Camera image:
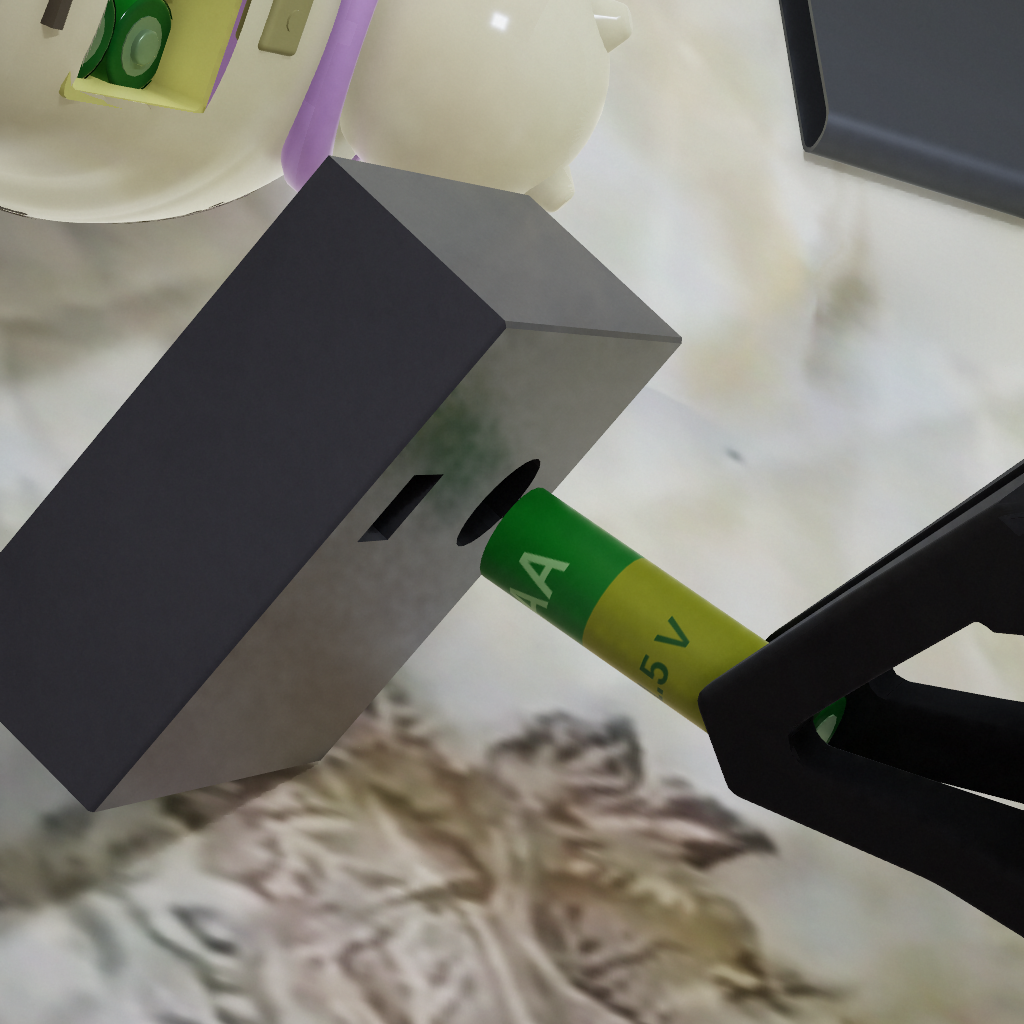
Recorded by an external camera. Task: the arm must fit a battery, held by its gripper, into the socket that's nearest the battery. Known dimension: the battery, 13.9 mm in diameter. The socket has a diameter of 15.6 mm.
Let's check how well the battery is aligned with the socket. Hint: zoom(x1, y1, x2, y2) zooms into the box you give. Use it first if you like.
zoom(400, 350, 900, 850)
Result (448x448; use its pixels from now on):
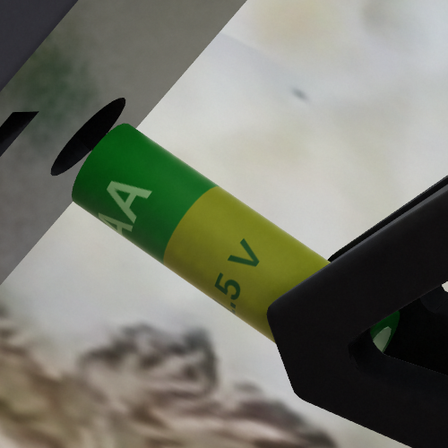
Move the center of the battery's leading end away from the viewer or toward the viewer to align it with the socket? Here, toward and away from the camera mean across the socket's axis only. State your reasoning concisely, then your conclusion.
Leading end at (94, 158), socket at (88, 136)
Gap along the axis ≈ 4.0 mm
Pushed straight in, it lands at (75, 139)
Its miss has a component of 7.5 px toward the viewer
Scale that way ≈ 1.5 px/mm
Offset = 7.5 / 1.5 = 5.0 mm
Answer: away
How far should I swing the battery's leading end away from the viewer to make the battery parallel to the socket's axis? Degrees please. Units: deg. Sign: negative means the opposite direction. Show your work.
If it were straight, the battery would be seen about 78° from end-on
It's seen about 71° from end-on
Its tail end leans 78 - 71 = 7° toward the viewer, so its leading end points away from the viewer
Answer: -7
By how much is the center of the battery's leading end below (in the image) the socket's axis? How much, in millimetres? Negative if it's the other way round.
+1.7
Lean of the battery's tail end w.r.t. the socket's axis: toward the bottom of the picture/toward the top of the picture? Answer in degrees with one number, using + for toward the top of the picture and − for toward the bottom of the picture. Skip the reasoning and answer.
+9
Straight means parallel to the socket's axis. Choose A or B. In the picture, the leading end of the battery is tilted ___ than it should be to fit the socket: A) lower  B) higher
A
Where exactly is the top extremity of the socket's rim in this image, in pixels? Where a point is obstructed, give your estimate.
(125, 98)
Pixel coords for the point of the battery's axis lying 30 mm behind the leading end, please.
(257, 271)
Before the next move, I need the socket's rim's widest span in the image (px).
106 px
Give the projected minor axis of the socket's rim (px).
23 px
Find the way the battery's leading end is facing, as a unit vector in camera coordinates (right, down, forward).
[-0.78, -0.54, 0.32]
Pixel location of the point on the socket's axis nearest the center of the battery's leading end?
(107, 155)
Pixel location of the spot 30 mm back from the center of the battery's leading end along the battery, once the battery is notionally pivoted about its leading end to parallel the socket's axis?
(241, 299)
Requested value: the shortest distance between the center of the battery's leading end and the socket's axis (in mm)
5.3 mm
